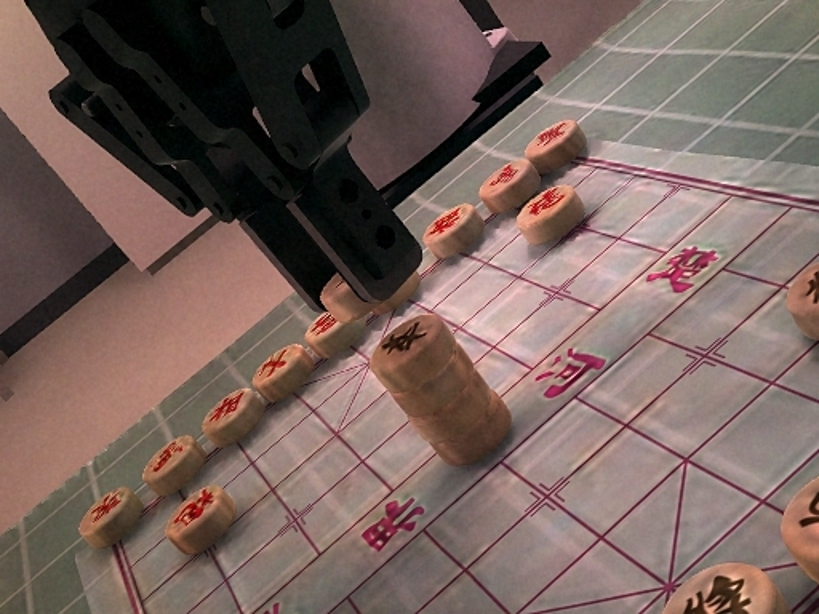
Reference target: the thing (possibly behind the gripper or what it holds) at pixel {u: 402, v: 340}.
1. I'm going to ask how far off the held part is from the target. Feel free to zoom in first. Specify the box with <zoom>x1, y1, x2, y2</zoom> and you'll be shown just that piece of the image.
<zoom>300, 240, 470, 410</zoom>
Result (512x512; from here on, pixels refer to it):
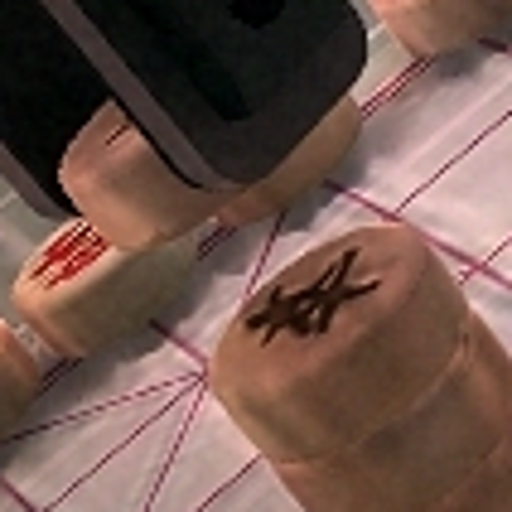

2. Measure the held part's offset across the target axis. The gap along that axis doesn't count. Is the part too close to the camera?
No.

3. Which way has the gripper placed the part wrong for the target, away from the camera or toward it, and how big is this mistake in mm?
Away from the camera, 5.5 mm.

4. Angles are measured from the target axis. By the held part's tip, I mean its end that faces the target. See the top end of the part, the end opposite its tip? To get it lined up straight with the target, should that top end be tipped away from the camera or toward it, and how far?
Toward the camera, 5 degrees.
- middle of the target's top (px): [308, 303]
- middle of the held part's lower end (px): [220, 172]
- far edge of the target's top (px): [279, 264]
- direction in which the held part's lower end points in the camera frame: [0.60, 0.75, 0.28]
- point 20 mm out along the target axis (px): [187, 146]
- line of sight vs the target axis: 68 degrees
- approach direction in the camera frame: [0.56, 0.74, 0.37]

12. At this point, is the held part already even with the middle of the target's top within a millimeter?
no
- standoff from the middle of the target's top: 13.9 mm
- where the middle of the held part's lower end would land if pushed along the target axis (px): [303, 279]
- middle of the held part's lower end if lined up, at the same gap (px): [224, 194]
